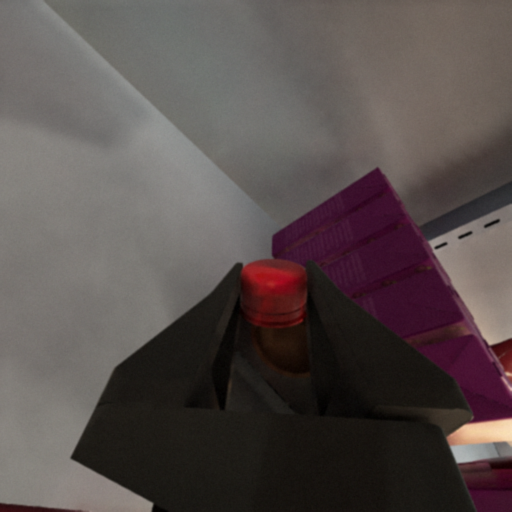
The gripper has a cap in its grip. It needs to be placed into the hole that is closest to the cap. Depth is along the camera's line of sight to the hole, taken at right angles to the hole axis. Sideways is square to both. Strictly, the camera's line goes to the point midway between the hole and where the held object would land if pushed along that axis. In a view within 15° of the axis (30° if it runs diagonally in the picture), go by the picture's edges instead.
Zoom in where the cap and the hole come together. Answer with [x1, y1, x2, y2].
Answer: [120, 190, 350, 420]
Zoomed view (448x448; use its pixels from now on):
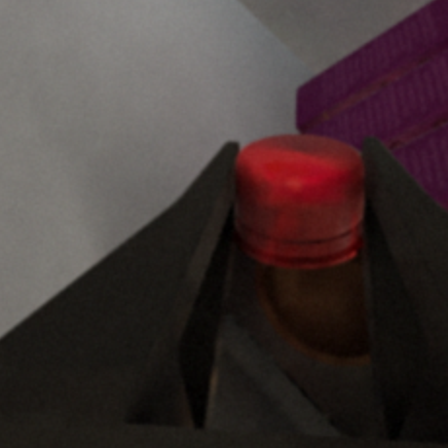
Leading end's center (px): (298, 232)
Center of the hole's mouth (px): (334, 283)
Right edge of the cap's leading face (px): (365, 244)
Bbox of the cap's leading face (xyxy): [231, 201, 366, 270]
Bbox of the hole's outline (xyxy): [263, 222, 404, 356]
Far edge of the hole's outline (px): (356, 231)
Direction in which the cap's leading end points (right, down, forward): [0.00, 0.95, 0.32]
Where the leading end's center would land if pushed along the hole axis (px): (283, 268)

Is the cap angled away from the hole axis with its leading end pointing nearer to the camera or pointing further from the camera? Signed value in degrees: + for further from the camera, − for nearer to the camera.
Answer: -20

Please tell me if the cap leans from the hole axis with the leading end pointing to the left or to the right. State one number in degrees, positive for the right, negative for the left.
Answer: +20

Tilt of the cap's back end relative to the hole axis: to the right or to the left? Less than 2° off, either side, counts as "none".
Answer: Left
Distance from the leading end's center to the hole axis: 14.1 mm
